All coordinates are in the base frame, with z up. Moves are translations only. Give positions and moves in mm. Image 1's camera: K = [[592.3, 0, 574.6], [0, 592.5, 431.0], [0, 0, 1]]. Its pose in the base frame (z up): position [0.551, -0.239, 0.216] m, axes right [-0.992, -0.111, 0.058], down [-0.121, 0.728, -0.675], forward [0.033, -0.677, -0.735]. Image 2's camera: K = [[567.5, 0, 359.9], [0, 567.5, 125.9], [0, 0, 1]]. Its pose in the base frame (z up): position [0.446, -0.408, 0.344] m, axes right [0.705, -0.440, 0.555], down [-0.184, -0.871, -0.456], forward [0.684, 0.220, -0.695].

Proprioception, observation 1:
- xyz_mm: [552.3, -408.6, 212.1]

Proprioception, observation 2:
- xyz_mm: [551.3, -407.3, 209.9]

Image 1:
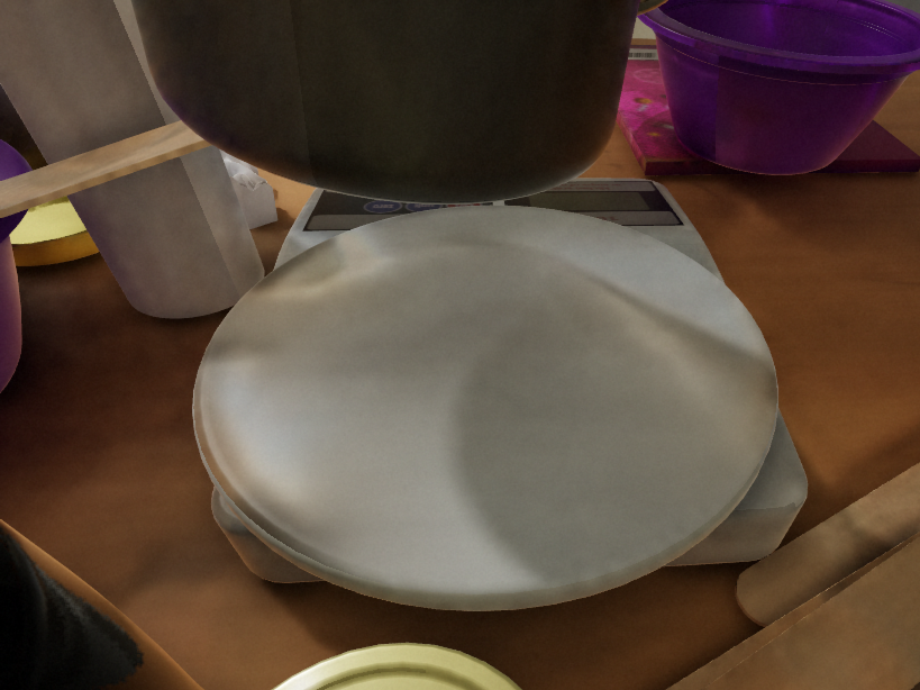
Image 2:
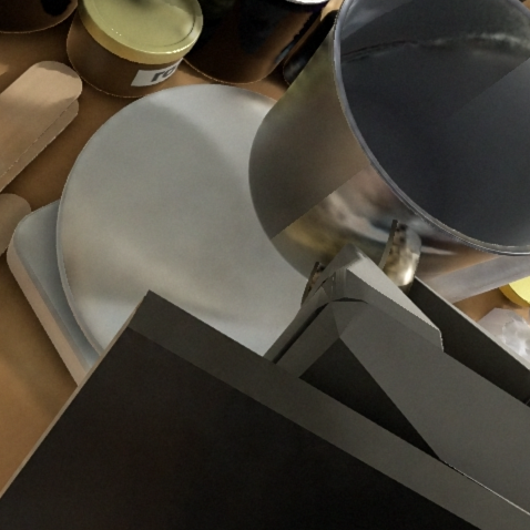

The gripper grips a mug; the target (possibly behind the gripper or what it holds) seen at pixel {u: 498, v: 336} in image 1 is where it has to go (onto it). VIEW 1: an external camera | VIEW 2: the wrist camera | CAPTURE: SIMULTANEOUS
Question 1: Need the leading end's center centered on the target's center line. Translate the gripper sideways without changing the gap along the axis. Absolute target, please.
[530.6, -399.2, 209.9]
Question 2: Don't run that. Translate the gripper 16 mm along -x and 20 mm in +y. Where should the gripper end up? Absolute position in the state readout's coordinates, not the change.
[535.3, -387.3, 209.9]
